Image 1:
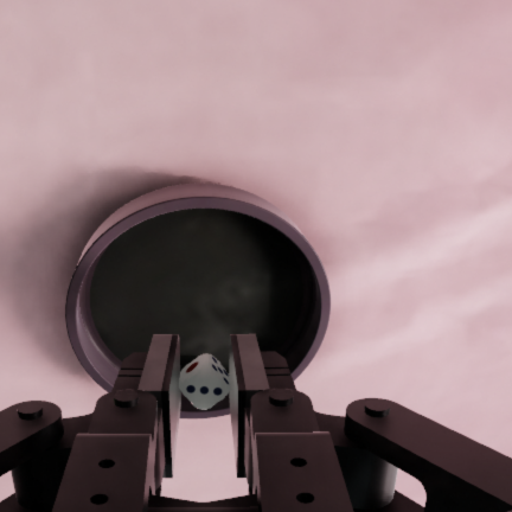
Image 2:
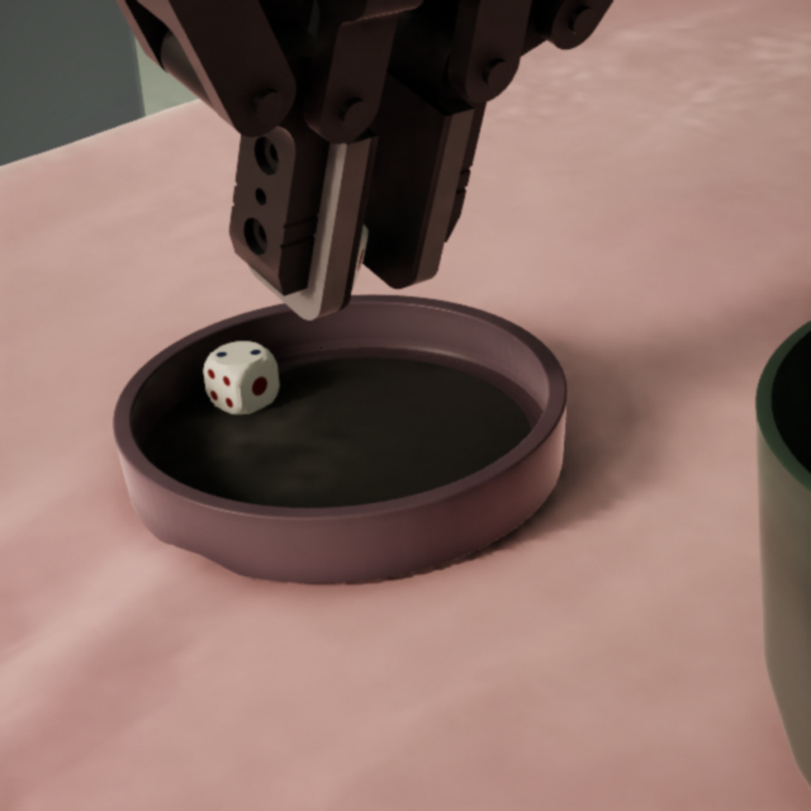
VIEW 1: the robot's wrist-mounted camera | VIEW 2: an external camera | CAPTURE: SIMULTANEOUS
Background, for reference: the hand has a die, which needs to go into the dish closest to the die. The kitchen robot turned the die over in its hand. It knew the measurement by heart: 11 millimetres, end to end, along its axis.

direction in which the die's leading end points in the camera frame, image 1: [0.00, -0.27, 0.96]
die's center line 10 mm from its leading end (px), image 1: (204, 389)
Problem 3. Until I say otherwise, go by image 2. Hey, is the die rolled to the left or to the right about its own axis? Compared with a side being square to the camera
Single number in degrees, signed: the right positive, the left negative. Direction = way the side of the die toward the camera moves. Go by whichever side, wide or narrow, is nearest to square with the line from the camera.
-8
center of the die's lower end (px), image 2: (326, 277)
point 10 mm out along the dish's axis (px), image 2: (334, 347)
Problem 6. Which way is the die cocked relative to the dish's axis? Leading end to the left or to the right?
left
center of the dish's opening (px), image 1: (199, 322)
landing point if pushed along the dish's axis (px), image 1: (199, 324)
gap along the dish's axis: 23.8 mm
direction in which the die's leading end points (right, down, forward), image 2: [-0.17, 0.78, 0.60]
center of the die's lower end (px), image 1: (205, 373)
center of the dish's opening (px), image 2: (339, 395)
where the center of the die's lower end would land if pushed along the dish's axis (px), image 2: (337, 393)
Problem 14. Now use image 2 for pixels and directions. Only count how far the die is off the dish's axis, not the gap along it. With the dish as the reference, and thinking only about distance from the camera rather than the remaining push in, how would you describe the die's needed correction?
Closer to the camera
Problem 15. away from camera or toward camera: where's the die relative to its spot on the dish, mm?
away from camera, 0.8 mm
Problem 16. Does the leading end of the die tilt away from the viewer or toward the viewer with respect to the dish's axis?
away
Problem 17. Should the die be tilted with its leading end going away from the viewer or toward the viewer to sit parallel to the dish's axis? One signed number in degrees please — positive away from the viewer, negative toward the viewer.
-9
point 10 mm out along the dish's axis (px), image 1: (202, 341)
